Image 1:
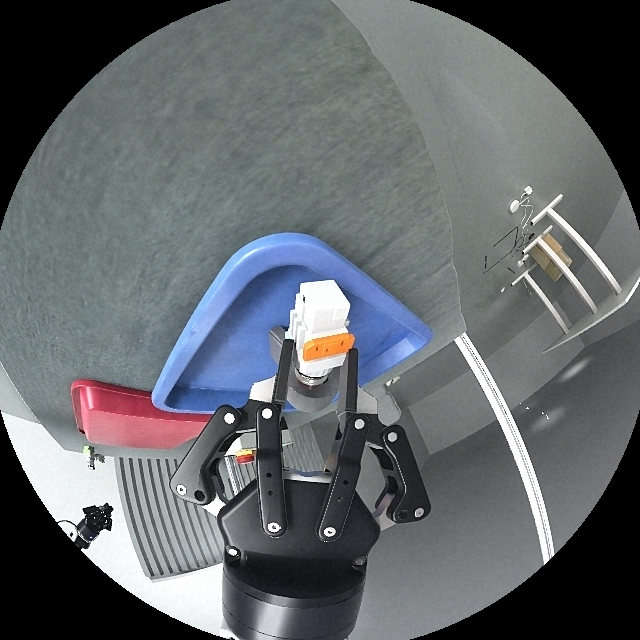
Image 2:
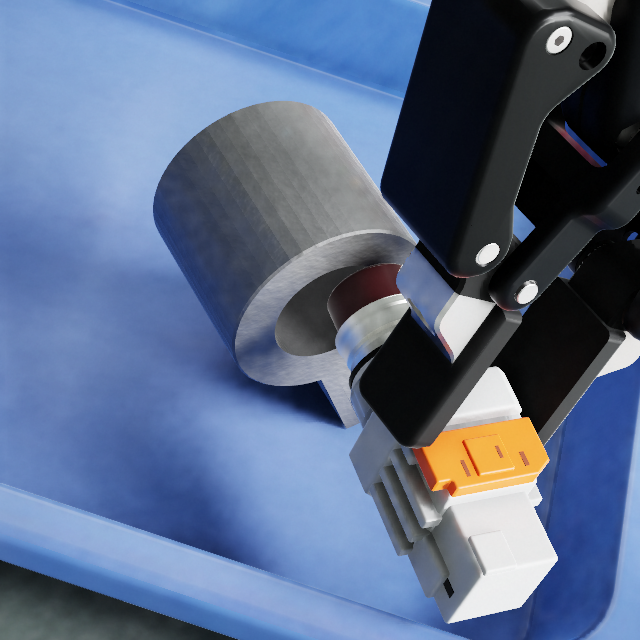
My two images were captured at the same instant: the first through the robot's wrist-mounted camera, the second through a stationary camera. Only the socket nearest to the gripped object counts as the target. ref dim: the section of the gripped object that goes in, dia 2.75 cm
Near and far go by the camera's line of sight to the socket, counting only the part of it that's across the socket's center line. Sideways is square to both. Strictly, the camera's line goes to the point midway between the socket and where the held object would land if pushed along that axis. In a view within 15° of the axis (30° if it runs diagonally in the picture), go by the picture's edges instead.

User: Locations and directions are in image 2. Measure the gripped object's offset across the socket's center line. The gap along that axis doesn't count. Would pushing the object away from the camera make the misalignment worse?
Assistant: No
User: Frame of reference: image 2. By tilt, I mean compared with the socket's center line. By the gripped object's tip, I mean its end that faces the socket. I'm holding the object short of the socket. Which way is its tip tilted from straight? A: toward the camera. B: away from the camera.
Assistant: A
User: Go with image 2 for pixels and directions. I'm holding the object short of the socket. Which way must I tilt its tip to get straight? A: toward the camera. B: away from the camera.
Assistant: B
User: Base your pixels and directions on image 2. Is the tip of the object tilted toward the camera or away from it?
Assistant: toward
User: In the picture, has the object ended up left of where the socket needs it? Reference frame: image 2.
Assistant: No
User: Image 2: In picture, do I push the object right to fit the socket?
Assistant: No
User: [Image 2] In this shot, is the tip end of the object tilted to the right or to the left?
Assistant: It's tilted to the right.
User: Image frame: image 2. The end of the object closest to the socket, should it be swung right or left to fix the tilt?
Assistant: It should be swung left.
